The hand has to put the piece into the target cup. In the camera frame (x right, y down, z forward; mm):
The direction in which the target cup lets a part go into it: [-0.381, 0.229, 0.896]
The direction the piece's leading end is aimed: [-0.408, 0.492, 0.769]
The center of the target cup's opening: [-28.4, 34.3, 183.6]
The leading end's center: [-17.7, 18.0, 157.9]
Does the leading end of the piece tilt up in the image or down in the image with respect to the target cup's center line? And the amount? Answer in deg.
Down, 17°

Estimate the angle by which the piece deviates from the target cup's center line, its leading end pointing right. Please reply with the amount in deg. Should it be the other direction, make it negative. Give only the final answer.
-3

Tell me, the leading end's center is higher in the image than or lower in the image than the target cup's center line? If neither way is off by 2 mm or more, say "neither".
Higher

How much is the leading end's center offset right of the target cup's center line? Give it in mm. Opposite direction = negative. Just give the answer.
-1
